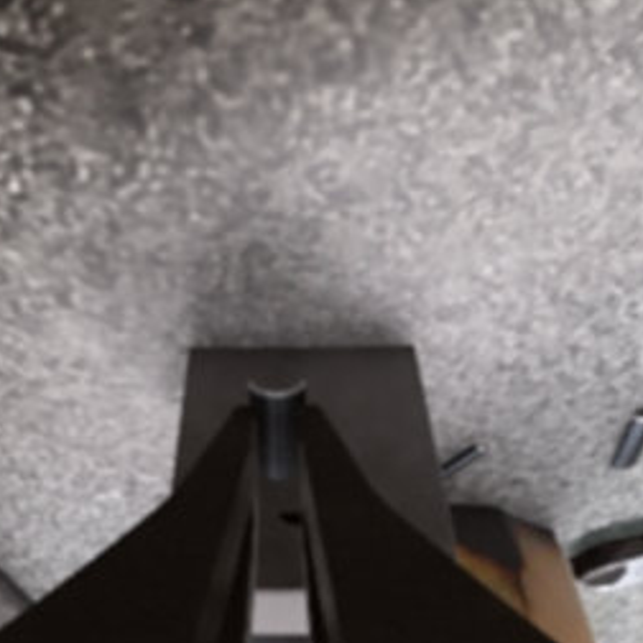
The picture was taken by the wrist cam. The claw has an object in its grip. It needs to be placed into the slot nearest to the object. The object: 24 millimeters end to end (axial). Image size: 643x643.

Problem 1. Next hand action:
Swing the object's rear end 4° away from the camera, pivoting on its leading end. Shift the object 3.9 mm right and 2.5 mm away from the camera. Then push it straight in.
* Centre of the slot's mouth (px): (300,519)
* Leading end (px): (279,473)
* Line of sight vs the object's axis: 32°
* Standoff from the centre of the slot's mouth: 18.2 mm
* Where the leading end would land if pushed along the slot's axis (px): (279,529)
